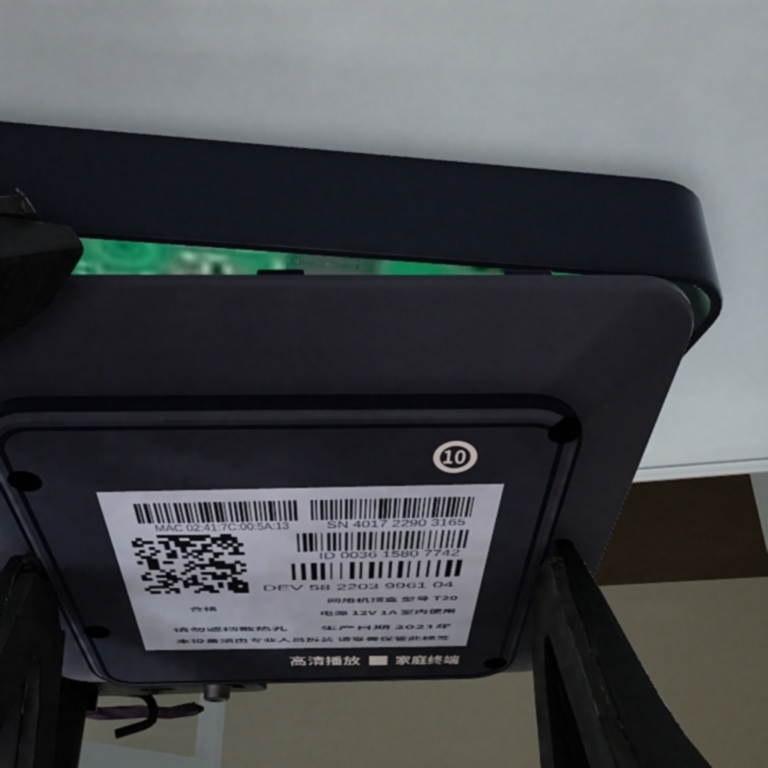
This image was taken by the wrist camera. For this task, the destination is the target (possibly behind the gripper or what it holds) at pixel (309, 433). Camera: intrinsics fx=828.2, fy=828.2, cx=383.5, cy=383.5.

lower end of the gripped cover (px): (299, 513)
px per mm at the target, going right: 5.5
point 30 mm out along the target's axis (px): (303, 600)
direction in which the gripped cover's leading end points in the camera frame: [-0.04, -0.72, 0.70]
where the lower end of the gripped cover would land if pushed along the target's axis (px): (303, 430)

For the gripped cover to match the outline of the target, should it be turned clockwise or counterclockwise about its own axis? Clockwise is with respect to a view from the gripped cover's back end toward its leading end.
clockwise

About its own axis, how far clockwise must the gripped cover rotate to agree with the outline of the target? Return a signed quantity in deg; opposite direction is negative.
5

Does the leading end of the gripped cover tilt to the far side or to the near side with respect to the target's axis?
far side

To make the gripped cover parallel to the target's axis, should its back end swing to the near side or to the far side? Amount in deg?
far side, 16°

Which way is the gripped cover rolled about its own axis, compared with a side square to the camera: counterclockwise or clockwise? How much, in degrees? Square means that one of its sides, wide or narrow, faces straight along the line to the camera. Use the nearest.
counterclockwise, 4°

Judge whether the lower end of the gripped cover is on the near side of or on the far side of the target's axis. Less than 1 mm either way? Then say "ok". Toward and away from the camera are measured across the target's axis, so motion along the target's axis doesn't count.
near side
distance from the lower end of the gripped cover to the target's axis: 2 mm
